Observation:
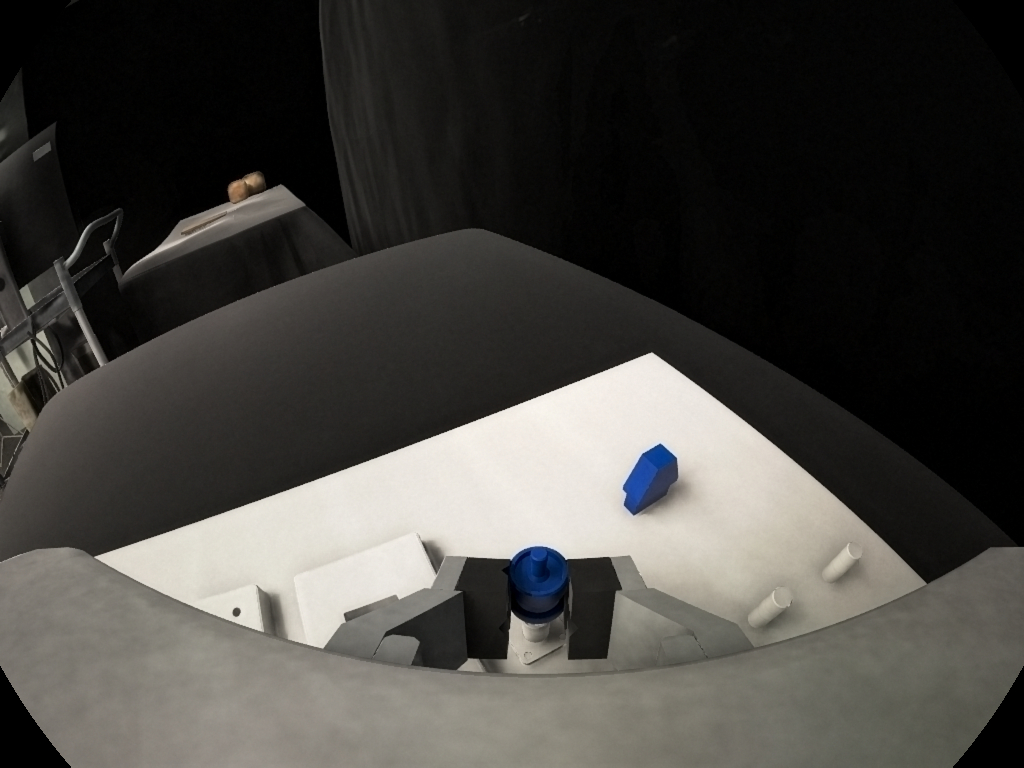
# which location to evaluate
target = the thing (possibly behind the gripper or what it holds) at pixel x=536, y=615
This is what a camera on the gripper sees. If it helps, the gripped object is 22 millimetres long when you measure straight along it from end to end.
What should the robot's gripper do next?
Tilt the gripped object's top 5° towards the camera, pivoting on its bottom. Shift the gripped object 1.7 mm away from the camera. Then guide it straight on.
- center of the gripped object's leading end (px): (537, 598)
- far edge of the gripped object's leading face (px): (537, 574)
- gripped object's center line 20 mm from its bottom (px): (539, 557)
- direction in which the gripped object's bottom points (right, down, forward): [0.03, 0.84, 0.55]
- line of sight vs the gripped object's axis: 26°
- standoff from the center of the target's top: 17.9 mm
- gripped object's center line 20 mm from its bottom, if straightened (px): (538, 563)
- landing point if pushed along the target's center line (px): (536, 621)
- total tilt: 5°
